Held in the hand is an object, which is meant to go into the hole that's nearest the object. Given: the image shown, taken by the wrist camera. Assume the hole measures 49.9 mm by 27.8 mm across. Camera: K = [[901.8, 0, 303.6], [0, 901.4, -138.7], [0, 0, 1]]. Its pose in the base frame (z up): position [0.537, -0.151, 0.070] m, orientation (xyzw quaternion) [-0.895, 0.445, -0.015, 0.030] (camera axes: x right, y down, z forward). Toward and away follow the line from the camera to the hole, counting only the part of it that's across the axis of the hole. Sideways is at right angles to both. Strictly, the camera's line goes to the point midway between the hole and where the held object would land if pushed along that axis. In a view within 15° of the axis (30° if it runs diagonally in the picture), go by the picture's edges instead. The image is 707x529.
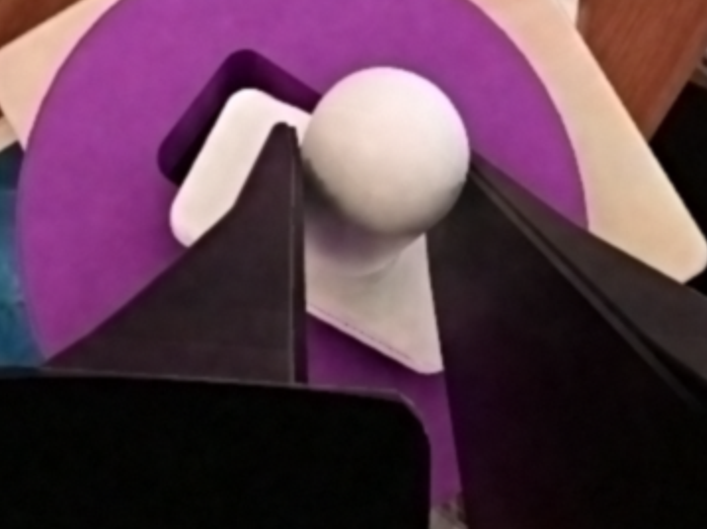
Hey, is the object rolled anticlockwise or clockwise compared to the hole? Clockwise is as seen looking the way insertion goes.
Anticlockwise
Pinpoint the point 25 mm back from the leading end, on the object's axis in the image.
(357, 190)
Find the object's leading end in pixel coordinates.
(331, 227)
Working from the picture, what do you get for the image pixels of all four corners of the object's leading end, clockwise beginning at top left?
(236, 90), (493, 221), (439, 385), (160, 232)
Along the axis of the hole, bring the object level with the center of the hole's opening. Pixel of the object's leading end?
(327, 233)
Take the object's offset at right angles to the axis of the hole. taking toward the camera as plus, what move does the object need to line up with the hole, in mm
-6.4 mm
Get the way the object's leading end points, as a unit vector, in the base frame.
[-0.46, -0.20, -0.87]
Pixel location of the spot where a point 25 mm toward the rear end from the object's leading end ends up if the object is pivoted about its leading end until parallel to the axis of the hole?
(358, 181)
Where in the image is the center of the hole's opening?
(312, 180)
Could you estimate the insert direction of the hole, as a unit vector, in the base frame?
[-0.50, -0.21, -0.84]
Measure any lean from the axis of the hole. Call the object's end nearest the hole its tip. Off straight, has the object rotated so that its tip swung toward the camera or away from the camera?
Away from the camera
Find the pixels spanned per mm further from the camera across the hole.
5.8
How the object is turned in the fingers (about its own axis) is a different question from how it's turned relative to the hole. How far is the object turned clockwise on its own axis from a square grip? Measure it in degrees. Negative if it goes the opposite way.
22
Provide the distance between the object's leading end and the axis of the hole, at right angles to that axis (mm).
9.0
